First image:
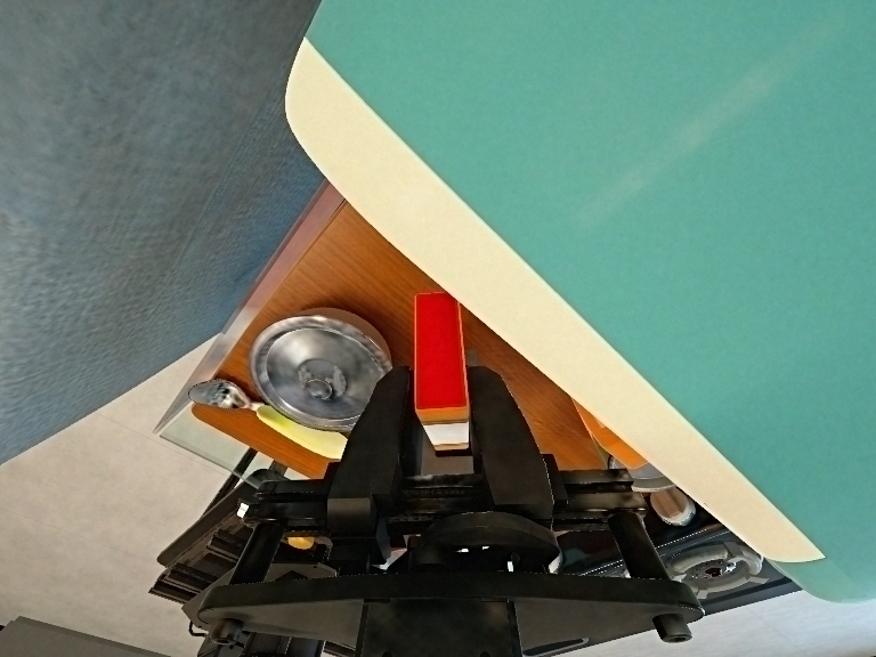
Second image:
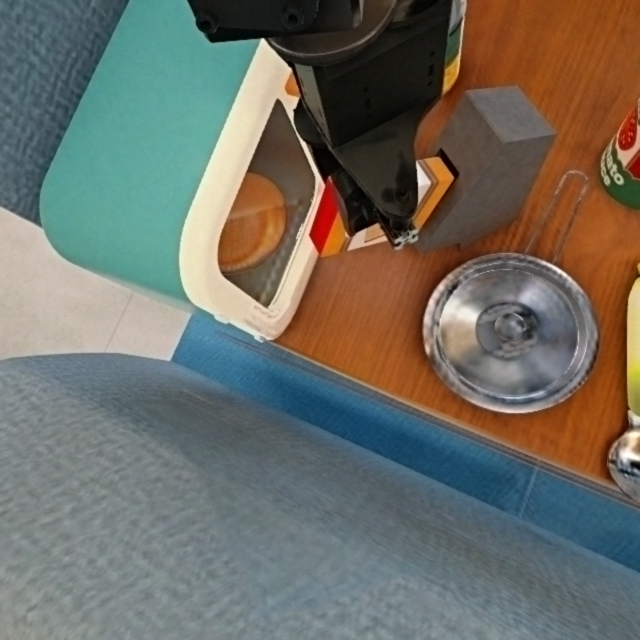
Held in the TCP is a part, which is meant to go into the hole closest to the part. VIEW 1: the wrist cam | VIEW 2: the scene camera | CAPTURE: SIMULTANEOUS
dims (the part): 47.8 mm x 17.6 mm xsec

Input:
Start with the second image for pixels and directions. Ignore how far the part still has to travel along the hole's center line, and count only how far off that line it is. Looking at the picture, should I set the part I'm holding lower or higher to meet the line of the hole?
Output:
higher
